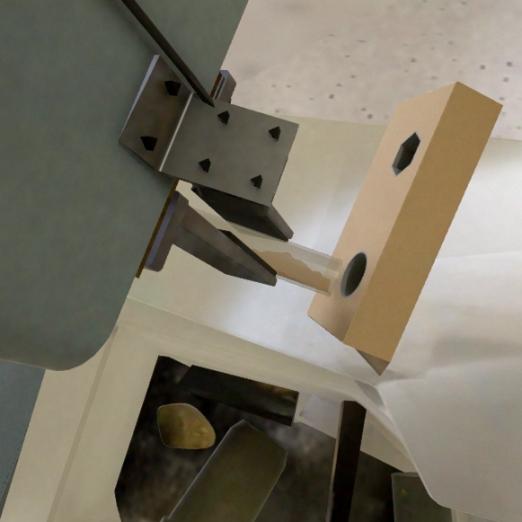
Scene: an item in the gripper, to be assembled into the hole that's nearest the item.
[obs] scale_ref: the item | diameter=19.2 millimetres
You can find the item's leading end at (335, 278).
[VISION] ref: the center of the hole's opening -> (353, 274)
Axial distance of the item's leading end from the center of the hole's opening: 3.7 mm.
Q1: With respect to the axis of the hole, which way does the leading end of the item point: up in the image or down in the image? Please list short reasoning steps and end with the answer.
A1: Leading end at (335, 278)
30 mm back along its center line: (278, 257)
If it were straight, that would be at (281, 255)
The difference has a component of 3.8 px down in the image
At about 2.05 px/mm, that's 3.8 / 2.05 = 1.9 mm
Its tail end leans asin(1.9 / 30) = 4° that way, so its leading end points up in the image
Answer: up
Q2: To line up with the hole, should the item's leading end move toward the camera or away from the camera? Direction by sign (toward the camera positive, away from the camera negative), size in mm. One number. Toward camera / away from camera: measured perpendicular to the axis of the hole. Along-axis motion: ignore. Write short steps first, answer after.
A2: Leading end at (335, 278), hole at (353, 274)
Gap along the axis ≈ 3.7 mm
Pushed straight in, it lands at (342, 281)
Its miss has a component of 7.7 px away from the camera
Scale that way ≈ 0.81 px/mm
Offset = 7.7 / 0.81 = 9.5 mm
Answer: +9.5
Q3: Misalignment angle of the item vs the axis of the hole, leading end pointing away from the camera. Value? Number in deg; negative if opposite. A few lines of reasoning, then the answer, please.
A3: Leading end at (335, 278)
30 mm back along its center line: (278, 257)
If it were straight, that would be at (281, 255)
The difference has a component of 4.0 px away from the camera
At about 0.54 px/mm, that's 4.0 / 0.54 = 7.4 mm
Its tail end leans asin(7.4 / 30) = 14° that way, so its leading end points toward the camera
Answer: -14
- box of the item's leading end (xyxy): [328, 259, 342, 296]
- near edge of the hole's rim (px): (362, 277)
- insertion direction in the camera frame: [0.91, 0.38, 0.20]
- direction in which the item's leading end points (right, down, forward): [0.94, 0.33, -0.05]
